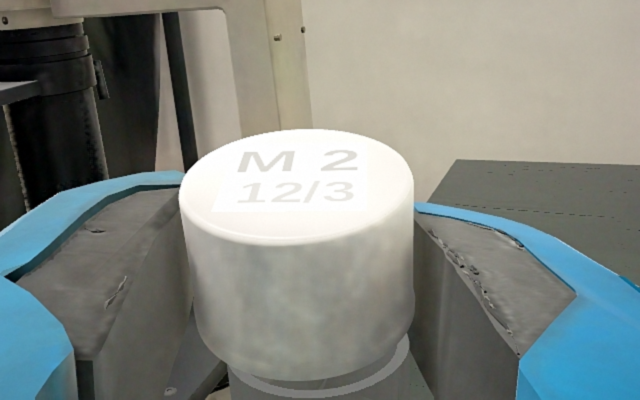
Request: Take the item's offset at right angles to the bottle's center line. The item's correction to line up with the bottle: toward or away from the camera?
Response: Toward

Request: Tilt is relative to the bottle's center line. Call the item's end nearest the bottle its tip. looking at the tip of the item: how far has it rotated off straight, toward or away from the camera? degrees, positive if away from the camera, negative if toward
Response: +11°

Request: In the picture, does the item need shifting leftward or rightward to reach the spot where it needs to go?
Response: It needs shifting rightward.

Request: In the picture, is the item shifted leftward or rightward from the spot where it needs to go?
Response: It's shifted leftward.

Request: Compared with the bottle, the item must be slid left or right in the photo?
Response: Right
